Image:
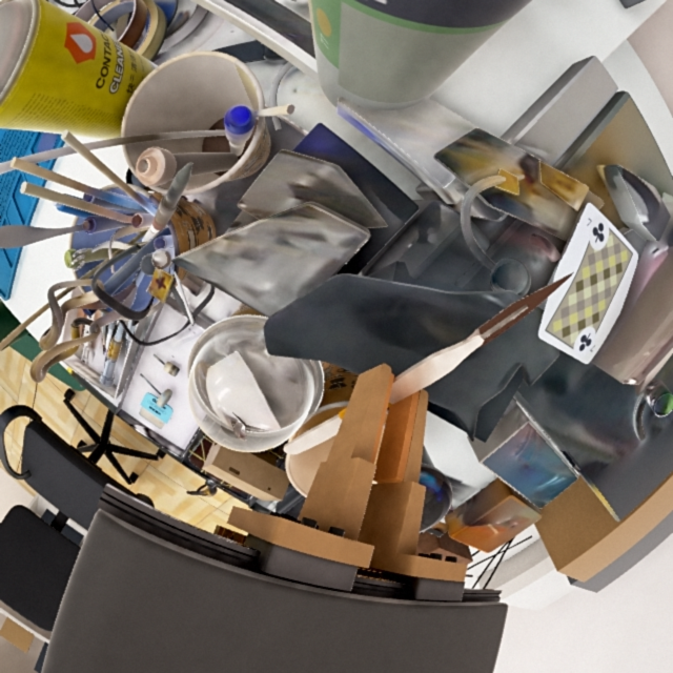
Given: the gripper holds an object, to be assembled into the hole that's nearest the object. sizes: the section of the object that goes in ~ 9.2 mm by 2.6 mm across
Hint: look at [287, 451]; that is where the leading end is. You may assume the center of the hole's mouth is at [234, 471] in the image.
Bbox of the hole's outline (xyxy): [228, 466, 239, 475]
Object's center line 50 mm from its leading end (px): [344, 419]
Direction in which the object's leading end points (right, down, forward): [-0.59, 0.51, 0.62]
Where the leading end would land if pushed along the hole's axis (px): [232, 469]

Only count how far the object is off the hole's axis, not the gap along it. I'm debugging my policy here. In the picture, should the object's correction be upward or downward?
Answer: Downward

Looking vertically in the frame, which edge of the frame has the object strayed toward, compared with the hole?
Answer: The top edge

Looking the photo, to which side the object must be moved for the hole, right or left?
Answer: Right

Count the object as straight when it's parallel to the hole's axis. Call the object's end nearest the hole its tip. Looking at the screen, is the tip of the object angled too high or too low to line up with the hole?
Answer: Too low

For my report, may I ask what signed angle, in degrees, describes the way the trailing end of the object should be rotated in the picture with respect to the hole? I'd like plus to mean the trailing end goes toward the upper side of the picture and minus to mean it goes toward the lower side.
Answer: -8°
